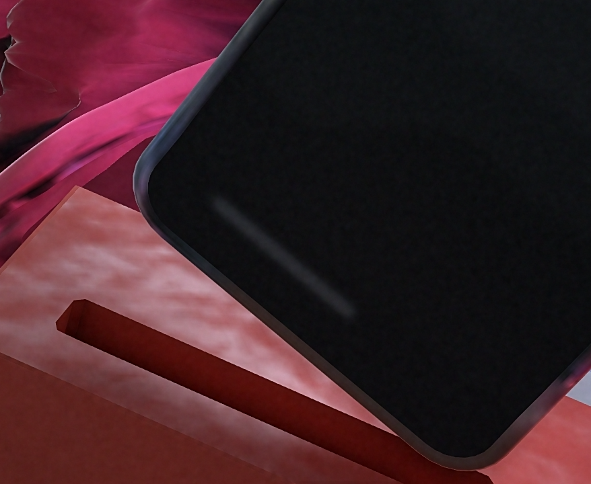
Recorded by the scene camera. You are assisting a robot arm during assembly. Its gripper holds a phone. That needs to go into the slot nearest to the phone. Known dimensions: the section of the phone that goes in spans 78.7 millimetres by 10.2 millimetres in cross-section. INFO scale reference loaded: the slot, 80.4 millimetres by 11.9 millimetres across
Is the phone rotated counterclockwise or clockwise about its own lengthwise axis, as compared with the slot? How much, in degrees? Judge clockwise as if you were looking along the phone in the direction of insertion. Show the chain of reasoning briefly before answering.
Across its leading end, its midline runs from (141, 211) to (447, 466)
Matched to the slot, that would run from (141, 211) to (447, 466)
So it's rolled about 0°
Final answer: 0 degrees

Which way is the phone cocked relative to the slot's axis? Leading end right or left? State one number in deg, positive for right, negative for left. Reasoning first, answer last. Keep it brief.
Leading end at (294, 338)
50 mm back along its center line: (482, 127)
If it were straight, that would be at (381, 90)
The difference has a component of 108.2 px right
At about 6.35 px/mm, that's 108.2 / 6.35 = 17.0 mm
Its rear end leans asin(17.0 / 50) = 20° that way, so its leading end points left
Final answer: -20

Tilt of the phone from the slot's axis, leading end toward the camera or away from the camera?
toward

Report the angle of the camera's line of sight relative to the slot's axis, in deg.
54 degrees

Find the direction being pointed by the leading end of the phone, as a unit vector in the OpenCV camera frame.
[-0.59, 0.69, 0.42]

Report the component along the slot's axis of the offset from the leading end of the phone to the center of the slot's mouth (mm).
14.4 mm

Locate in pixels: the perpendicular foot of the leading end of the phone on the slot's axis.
(296, 339)

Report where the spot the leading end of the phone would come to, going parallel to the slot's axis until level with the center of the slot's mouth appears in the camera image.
(272, 403)
